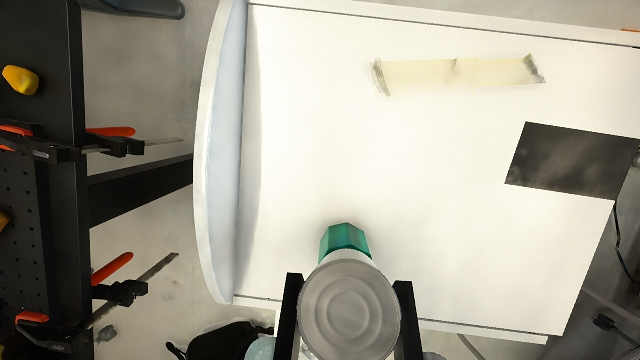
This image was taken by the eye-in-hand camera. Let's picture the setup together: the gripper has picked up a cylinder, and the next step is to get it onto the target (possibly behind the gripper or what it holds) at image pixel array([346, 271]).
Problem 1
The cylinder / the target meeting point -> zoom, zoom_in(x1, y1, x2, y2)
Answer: zoom_in(220, 150, 430, 360)
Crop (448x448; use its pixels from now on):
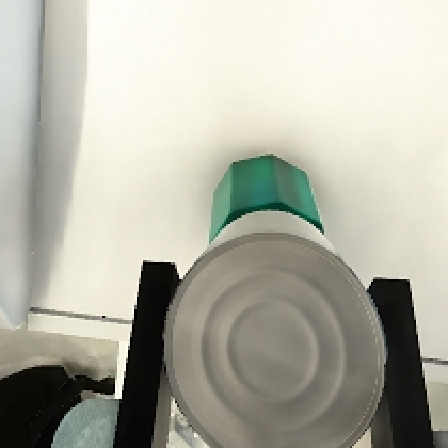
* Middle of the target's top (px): [269, 258]
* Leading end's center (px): [271, 283]
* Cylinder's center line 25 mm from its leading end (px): [271, 303]
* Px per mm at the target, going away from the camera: 2.7
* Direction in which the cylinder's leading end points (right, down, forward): [0.10, 0.19, 0.98]
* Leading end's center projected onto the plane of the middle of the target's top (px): [269, 258]

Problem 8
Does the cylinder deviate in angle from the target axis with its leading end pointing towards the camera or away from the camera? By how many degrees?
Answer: 23.9° away

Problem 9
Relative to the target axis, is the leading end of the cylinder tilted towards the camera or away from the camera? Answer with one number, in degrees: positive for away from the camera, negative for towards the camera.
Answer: 23.9

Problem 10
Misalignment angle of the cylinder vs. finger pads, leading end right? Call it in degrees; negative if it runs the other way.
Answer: 0.9

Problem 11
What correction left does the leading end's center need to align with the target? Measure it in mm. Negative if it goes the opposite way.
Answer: -0.2

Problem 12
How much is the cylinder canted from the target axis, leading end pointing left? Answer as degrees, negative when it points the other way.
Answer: -1.1

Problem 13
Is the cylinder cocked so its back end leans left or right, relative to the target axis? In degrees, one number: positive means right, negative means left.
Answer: -1.1
